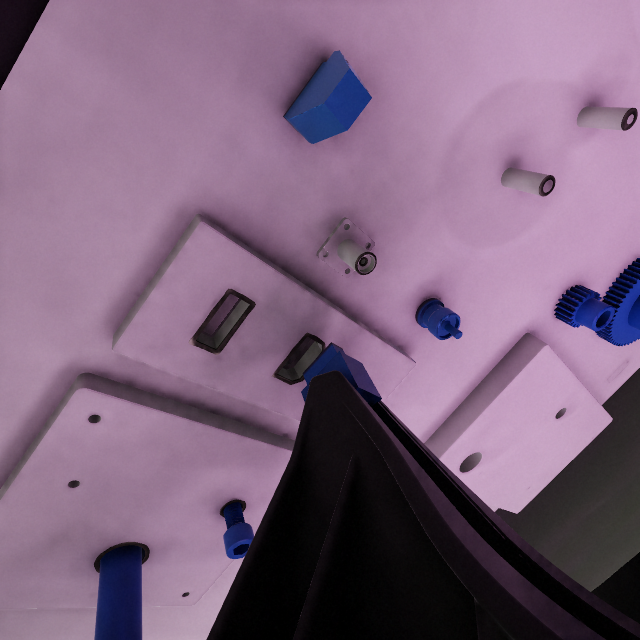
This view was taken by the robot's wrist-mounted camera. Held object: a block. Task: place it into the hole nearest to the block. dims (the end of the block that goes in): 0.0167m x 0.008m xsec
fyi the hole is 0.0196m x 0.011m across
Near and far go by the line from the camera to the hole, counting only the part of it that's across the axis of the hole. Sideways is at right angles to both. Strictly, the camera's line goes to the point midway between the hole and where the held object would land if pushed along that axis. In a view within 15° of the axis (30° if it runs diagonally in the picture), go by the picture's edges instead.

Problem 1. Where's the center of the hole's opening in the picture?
(301, 360)
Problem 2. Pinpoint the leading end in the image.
(324, 361)
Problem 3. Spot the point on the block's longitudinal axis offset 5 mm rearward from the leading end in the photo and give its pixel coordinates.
(328, 370)
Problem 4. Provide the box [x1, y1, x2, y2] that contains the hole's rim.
[278, 337, 322, 381]
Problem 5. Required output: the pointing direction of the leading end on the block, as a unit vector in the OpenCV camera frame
[-0.29, -0.57, 0.77]
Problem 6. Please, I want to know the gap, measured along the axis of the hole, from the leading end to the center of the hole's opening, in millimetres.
9 mm
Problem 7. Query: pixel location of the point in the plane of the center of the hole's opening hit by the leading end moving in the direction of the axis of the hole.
(314, 348)
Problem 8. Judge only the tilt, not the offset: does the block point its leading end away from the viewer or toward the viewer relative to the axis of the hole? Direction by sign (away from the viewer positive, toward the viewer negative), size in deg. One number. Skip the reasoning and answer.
-2.5
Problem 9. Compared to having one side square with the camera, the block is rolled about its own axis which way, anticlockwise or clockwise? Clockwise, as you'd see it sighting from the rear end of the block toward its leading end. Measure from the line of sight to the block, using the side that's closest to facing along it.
anticlockwise
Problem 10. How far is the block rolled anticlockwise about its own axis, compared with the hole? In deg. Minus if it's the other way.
1.5
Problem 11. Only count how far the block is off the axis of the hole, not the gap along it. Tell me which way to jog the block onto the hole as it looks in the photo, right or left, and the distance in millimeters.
Left, 7 millimeters
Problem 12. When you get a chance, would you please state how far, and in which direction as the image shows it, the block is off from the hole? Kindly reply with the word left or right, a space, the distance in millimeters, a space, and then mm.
right 7 mm
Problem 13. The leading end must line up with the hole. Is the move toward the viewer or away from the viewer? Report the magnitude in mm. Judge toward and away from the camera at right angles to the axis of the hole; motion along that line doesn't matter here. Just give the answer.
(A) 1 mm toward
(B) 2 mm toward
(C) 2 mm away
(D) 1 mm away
C
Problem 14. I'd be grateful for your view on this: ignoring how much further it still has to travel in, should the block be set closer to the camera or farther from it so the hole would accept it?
farther
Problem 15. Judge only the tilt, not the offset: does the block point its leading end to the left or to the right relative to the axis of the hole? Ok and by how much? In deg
right, 7.0 degrees
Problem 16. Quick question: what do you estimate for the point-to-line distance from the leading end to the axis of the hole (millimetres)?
7 mm
